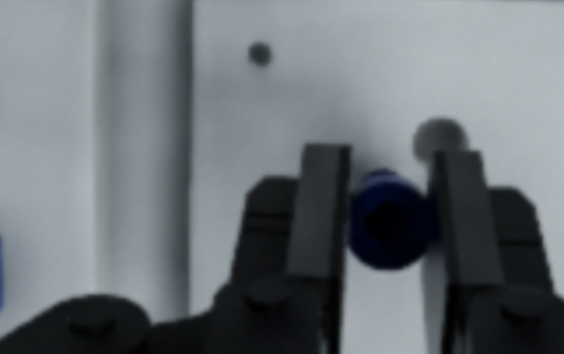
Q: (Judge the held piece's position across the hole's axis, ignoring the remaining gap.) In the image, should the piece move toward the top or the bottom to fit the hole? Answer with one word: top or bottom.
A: top
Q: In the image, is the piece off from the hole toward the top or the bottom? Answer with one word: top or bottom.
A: bottom
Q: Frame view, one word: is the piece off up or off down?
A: down
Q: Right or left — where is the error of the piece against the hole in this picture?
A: Left
